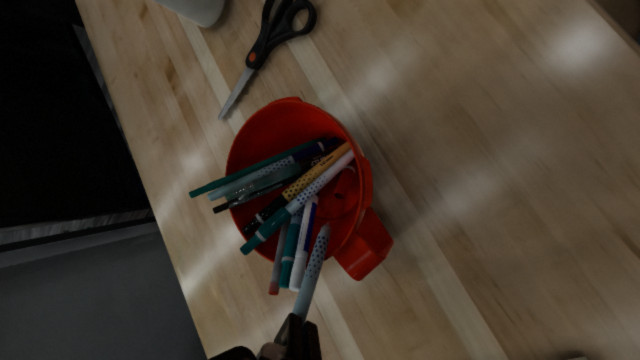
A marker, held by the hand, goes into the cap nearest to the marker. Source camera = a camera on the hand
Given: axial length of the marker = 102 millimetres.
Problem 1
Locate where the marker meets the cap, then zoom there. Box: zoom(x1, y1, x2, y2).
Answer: zoom(290, 180, 390, 280)
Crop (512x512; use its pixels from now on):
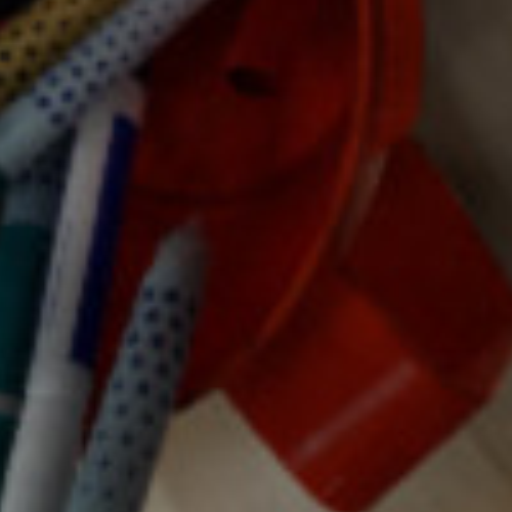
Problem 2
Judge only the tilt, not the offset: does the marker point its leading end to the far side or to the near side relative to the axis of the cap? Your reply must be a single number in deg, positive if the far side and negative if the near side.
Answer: 12
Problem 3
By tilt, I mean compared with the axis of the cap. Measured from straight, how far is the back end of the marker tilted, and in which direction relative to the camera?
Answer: 12°, toward the camera
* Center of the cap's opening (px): (251, 83)
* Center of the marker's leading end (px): (198, 213)
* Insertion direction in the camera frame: [0.36, -0.74, 0.56]
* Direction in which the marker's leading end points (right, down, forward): [0.27, -0.64, 0.72]
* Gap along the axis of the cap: 26.1 mm
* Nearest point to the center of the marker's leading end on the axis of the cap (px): (201, 207)
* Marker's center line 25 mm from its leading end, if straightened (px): (143, 349)
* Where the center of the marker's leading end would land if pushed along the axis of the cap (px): (248, 90)
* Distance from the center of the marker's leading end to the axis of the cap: 2.5 mm
